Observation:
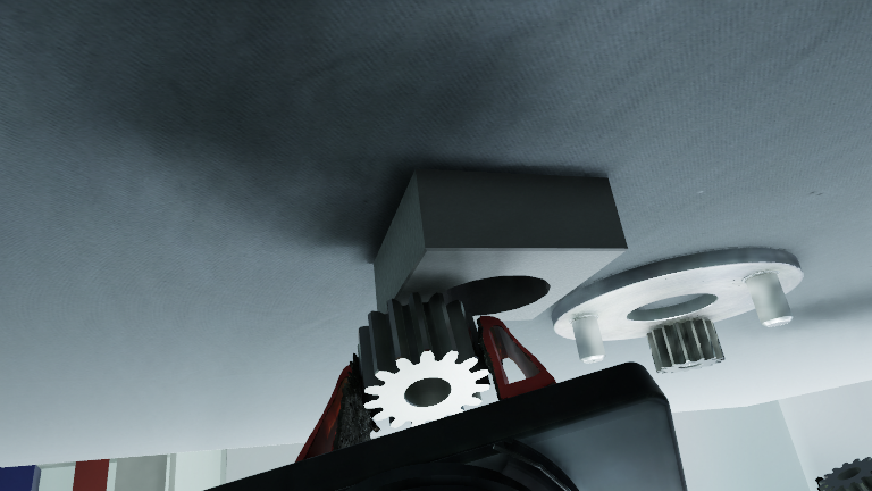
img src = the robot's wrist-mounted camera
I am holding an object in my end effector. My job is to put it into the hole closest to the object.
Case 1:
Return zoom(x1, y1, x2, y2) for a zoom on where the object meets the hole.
zoom(140, 21, 610, 491)
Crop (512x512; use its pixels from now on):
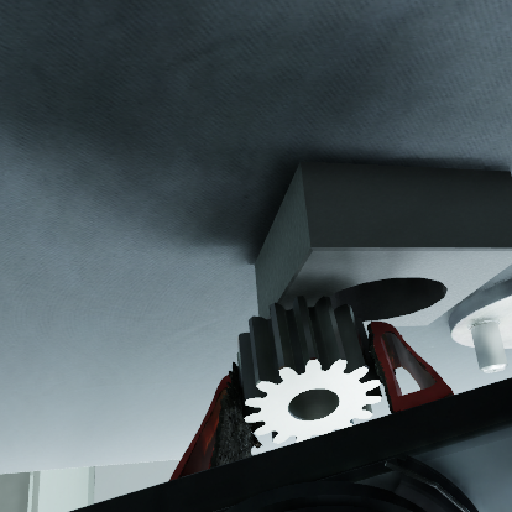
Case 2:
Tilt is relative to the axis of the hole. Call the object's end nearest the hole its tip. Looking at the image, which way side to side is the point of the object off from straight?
Left
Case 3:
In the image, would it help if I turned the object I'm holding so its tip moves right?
Yes
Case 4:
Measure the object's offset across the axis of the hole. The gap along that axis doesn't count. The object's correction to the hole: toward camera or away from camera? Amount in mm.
Away from camera, 3 mm.
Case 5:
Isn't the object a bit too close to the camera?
Yes
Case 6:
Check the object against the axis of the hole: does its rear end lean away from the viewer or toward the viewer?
toward
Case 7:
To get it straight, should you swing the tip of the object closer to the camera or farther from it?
closer
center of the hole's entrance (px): [382, 301]
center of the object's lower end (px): [301, 341]
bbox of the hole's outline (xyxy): [319, 277, 447, 321]
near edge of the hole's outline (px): [384, 279]
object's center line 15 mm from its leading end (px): [308, 377]
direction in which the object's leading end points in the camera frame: [-0.18, -0.63, 0.75]
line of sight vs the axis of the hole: 72 degrees
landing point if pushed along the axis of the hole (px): [297, 310]
